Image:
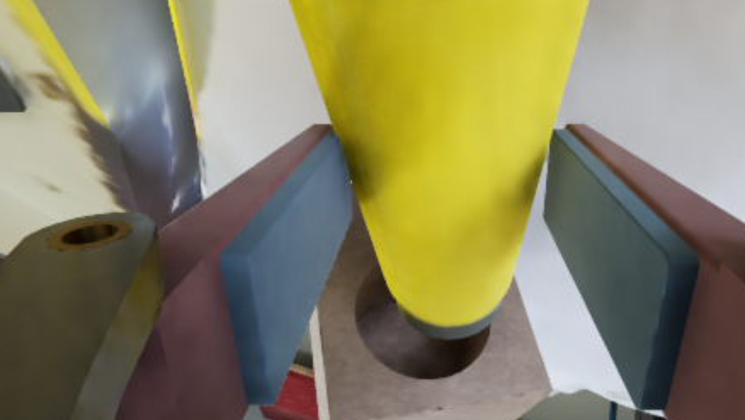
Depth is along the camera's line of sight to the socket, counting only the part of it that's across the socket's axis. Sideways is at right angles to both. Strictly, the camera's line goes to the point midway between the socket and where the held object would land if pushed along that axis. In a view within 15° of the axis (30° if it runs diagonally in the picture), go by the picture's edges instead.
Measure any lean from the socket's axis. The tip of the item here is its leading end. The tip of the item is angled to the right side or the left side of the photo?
It is angled to the right side.
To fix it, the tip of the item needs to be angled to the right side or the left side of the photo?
It needs to be angled to the left side.
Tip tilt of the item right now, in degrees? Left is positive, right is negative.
-16°
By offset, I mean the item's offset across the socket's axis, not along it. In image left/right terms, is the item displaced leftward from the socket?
No
